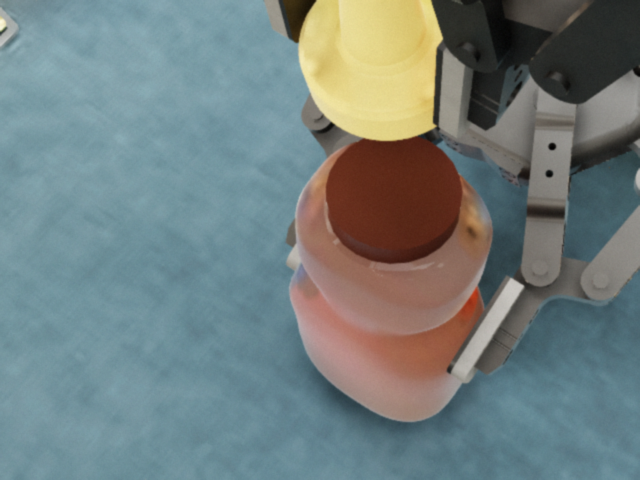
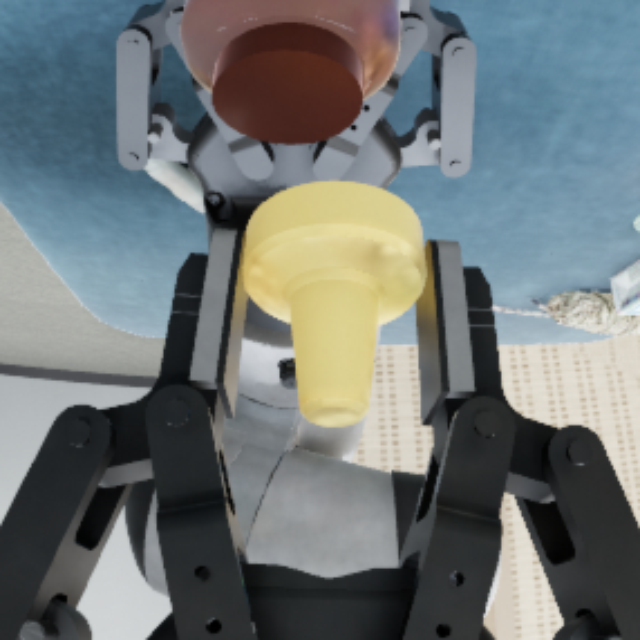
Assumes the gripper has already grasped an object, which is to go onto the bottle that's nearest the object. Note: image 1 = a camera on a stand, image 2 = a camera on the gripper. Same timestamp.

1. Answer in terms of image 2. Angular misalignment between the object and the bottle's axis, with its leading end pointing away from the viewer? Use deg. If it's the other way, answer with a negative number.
+10
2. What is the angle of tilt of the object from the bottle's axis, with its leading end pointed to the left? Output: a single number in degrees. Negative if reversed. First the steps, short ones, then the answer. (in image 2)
Leading end at (334, 238)
30 mm back along its center line: (333, 353)
If it were straight, that would be at (334, 361)
The difference has a component of 2.6 px to the left
At about 4.67 px/mm, that's 2.6 / 4.67 = 0.6 mm
Its back end leans asin(0.6 / 30) = 1° that way, so its leading end points to the right
Answer: -1
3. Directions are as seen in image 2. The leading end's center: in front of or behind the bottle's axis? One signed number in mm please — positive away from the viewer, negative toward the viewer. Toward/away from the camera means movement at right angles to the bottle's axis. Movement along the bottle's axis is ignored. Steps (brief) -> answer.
Image 2: leading end at (334, 238), bottle at (287, 102)
Image 1: leading end at (389, 65), bottle at (393, 188)
Let g be the gap along the axis, d the offset away from image 2's camera, and s the offset to the right in image 2
s ≈ 12.2 mm
In image 2 it looks 31.1 mm out along the axis: 0.78 g + 0.62 d - 0.03 s = 31.1
In image 1 it looks -2.8 mm across the axis (right is positive): 0.52 d - 0.85 s = -2.8
Solving: g = 28.8 mm, d = 14.6 mm
Answer: +14.6
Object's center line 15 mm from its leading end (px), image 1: (386, 33)
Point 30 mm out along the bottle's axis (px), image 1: (397, 125)
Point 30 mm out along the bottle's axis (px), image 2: (281, 212)
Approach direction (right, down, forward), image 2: [-0.01, -0.88, 0.48]
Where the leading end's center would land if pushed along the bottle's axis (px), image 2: (335, 138)
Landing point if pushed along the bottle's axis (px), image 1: (387, 129)
